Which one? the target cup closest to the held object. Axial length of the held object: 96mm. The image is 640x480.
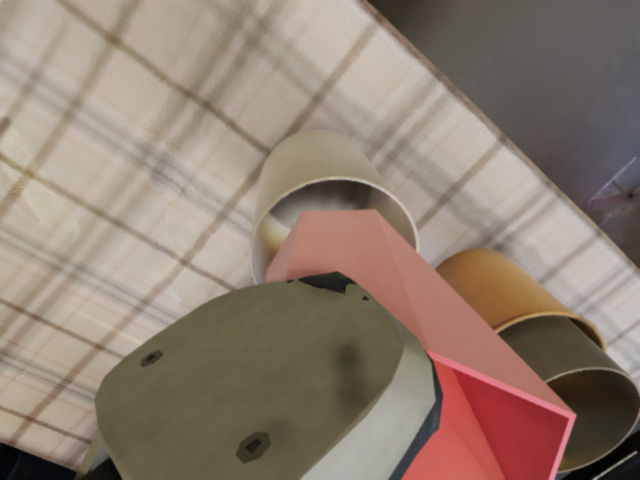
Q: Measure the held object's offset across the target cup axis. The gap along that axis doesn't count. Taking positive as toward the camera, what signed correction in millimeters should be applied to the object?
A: -3.9 mm

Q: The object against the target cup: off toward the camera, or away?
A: toward the camera

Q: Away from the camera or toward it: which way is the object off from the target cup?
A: toward
